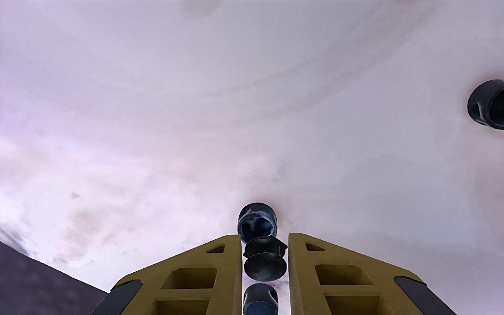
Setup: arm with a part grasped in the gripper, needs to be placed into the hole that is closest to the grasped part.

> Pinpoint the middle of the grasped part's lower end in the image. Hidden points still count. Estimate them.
x=264, y=249
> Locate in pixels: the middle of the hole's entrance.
x=257, y=231
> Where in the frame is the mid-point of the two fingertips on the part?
x=264, y=243
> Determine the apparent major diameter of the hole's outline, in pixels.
33 px
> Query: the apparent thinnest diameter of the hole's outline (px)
28 px
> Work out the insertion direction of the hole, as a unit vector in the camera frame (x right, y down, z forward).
[0.03, -0.35, 0.94]
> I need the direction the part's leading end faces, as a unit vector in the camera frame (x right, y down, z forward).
[0.01, -0.59, 0.81]
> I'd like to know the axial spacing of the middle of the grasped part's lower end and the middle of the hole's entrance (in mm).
21.9 mm
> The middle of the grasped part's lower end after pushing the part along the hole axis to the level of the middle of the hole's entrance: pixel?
x=264, y=213
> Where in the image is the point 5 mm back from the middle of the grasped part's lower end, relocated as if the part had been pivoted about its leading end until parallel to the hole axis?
x=265, y=259
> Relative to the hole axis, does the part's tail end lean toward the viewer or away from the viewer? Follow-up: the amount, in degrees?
Away, 15 degrees
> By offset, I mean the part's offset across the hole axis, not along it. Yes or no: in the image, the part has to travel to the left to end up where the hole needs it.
Yes
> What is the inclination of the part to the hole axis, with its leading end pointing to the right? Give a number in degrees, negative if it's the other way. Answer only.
-1
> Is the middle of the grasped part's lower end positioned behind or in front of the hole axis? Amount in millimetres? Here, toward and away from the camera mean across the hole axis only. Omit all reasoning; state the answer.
In front, 8.5 mm
